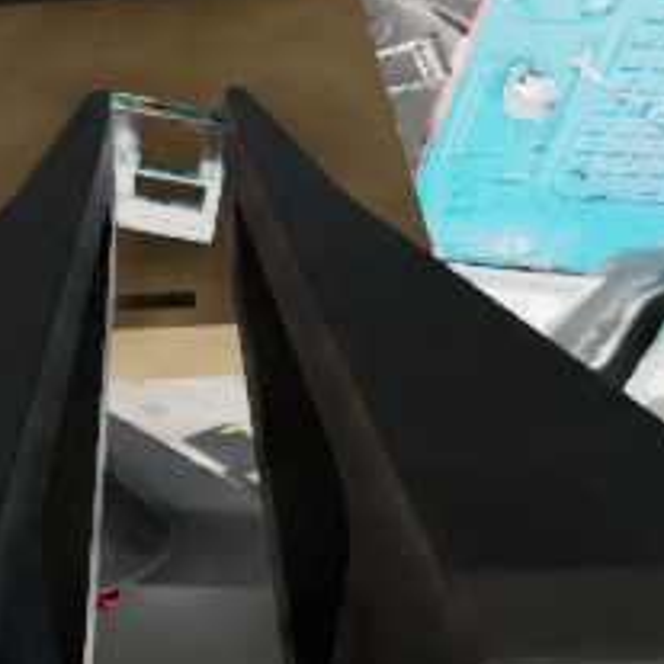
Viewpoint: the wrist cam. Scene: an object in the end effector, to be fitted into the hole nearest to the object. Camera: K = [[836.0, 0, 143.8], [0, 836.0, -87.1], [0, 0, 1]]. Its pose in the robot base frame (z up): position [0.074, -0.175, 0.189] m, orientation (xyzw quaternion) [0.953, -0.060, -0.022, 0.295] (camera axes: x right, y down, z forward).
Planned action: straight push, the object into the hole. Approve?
No. Swing the object's back end 6° left and 12° away from the camera, pivoting on its leading end. Turn it 10° counterclockwise, as seen from its back end. Shift the object 0.59 cm left and 0.69 cm towards the camera. Then slide it straight in.

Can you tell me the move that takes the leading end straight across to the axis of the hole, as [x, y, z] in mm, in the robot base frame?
[-4.6, 0.0, 7.9]

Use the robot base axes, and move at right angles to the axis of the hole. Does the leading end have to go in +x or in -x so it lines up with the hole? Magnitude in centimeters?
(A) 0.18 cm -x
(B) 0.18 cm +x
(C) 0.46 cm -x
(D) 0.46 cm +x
C

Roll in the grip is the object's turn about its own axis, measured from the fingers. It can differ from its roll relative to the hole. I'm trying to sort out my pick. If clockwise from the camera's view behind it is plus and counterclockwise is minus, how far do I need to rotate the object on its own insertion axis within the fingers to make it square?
-12°

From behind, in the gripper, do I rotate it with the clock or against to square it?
against

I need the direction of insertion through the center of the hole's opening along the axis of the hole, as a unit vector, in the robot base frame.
[0.00, -1.00, 0.00]

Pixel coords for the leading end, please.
(163, 231)

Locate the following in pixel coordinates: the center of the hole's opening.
(141, 302)

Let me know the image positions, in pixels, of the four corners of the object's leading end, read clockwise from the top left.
(117, 218), (211, 236), (210, 244), (115, 225)

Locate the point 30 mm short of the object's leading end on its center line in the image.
(172, 137)

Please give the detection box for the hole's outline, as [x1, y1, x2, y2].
[86, 291, 195, 312]

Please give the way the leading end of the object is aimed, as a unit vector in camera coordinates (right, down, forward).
[-0.02, 0.70, 0.71]

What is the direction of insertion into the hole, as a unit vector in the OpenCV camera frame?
[0.13, 0.82, 0.56]

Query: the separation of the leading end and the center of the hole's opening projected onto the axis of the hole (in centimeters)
0.69 cm

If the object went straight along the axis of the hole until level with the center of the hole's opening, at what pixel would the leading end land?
(168, 256)

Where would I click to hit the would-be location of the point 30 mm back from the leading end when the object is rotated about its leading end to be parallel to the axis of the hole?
(139, 105)
